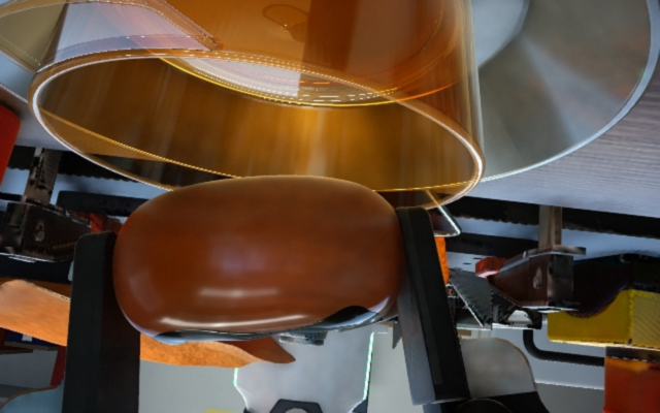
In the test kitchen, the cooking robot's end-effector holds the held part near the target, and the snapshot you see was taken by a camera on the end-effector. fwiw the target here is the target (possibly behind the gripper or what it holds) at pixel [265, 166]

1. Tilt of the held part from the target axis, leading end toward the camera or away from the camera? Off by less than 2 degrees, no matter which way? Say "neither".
neither
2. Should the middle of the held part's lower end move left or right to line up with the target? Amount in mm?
Left, 1.3 mm
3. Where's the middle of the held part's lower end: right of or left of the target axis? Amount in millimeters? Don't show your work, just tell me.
Right, 1.3 mm
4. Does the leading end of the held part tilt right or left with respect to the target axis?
Left
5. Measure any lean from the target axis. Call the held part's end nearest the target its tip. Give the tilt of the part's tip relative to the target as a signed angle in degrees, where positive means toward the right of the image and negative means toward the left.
-10°
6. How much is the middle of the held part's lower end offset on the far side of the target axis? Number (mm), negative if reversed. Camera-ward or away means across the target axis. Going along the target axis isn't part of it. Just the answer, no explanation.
9.1
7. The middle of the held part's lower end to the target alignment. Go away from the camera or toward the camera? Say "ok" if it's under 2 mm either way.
Toward
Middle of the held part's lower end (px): (266, 198)
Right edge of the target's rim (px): (457, 195)
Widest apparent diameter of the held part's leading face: 219 px
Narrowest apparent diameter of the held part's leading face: 51 px
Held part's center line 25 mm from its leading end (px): (271, 315)
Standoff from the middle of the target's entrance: 4.5 mm
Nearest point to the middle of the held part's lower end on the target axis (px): (262, 187)
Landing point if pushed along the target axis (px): (269, 179)
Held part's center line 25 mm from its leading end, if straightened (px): (249, 314)
